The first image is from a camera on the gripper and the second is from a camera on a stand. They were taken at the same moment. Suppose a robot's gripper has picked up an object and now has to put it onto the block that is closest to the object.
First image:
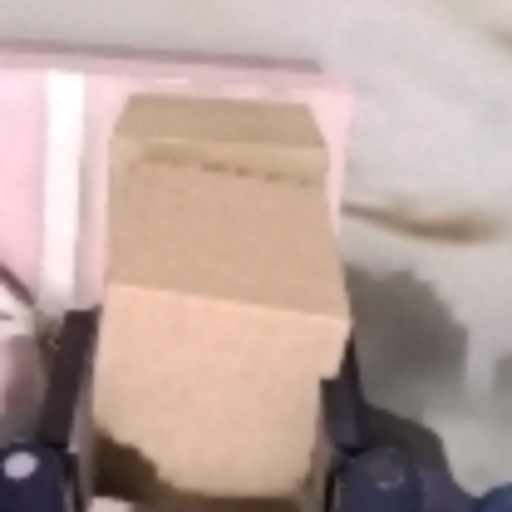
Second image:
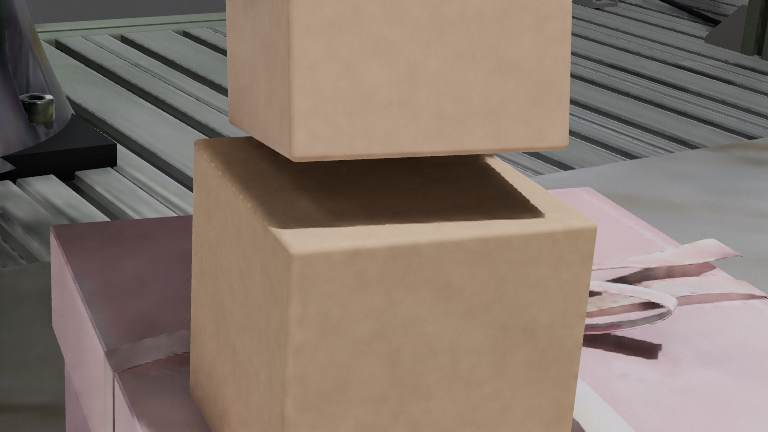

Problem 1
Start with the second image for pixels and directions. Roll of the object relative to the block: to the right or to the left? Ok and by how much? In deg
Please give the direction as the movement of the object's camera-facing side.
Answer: Left, 5.7 degrees
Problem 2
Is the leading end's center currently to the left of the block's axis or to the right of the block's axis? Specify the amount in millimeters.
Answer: 0 mm
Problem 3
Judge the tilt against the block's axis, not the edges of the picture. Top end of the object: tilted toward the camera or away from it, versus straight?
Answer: Away
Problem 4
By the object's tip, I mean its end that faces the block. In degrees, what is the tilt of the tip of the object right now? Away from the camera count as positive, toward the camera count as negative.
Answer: -9.3°
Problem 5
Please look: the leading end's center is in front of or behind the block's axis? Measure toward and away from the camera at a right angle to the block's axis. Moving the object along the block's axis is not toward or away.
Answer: Behind
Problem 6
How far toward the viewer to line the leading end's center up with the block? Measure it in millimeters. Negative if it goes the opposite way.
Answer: 1
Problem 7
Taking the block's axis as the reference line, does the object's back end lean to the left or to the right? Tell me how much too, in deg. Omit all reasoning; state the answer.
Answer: Left, 4.0 degrees
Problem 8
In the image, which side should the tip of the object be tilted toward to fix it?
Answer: Left
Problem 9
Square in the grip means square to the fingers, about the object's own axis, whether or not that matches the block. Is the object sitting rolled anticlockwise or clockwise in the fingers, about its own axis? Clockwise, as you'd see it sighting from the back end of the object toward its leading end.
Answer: Clockwise
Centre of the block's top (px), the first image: (211, 254)
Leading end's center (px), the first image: (210, 268)
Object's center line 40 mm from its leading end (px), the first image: (206, 384)
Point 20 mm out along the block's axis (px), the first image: (211, 289)
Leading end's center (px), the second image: (385, 136)
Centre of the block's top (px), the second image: (383, 177)
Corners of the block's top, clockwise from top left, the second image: (191, 137), (452, 124), (603, 223), (289, 250)
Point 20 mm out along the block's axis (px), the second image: (392, 54)
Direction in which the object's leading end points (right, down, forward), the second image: [0.00, 0.98, 0.18]
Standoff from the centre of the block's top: 7 mm
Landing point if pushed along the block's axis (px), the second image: (382, 175)
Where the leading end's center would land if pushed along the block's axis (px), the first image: (210, 257)
